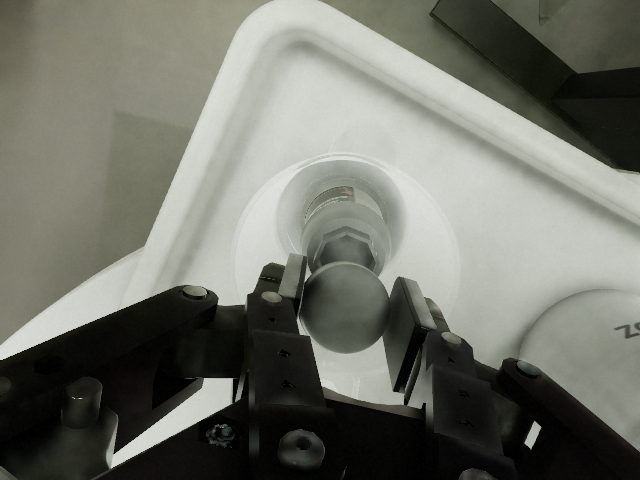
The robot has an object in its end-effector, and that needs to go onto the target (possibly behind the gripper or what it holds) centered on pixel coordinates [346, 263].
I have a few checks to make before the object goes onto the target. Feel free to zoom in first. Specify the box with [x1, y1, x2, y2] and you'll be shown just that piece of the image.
[250, 190, 460, 400]
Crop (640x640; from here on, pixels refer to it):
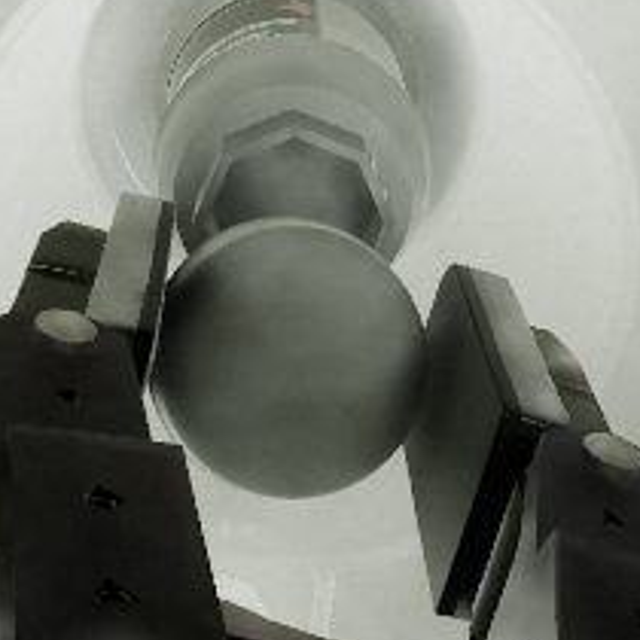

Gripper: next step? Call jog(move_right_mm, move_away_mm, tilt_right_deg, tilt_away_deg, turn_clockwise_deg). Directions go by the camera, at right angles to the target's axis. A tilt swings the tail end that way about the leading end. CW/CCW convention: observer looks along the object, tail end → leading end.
jog(1.9, -8.2, -6, 20, 0)
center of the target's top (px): (293,223)
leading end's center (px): (284,356)
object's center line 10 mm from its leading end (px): (295,362)
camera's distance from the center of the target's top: 18.4 cm
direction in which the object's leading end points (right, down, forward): [-0.06, 0.07, 1.00]
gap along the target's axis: 21.7 mm
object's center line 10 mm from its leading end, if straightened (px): (286,394)
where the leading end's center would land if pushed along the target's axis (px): (281,286)
